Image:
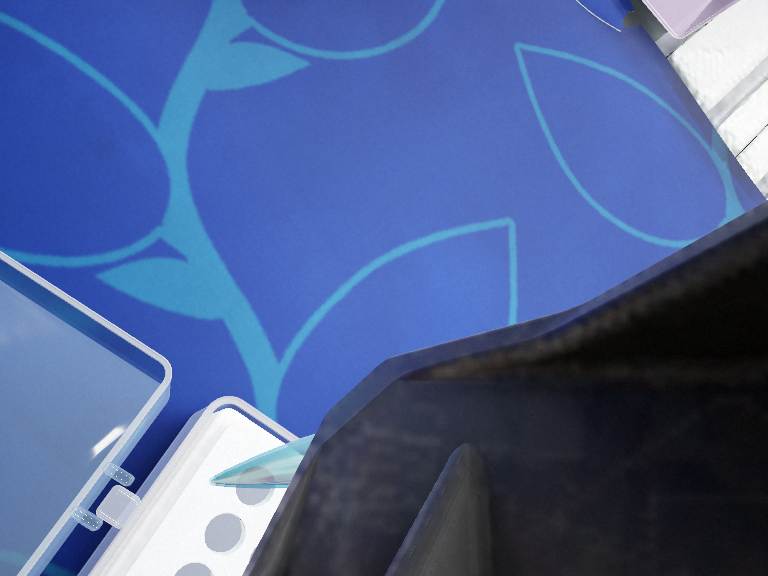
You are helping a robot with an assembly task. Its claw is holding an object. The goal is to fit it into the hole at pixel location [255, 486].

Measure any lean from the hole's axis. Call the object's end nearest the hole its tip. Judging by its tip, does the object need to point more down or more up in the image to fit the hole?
up
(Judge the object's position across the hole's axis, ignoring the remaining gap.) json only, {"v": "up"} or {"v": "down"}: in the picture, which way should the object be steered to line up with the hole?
{"v": "down"}
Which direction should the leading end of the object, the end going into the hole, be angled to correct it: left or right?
right
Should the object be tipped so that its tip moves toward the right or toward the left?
Its tip should move toward the right.
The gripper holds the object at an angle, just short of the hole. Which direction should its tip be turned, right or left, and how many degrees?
Right, 11 degrees
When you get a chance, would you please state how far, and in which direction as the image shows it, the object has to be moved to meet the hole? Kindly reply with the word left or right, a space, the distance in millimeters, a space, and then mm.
right 9.4 mm
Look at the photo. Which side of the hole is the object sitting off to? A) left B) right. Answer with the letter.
A
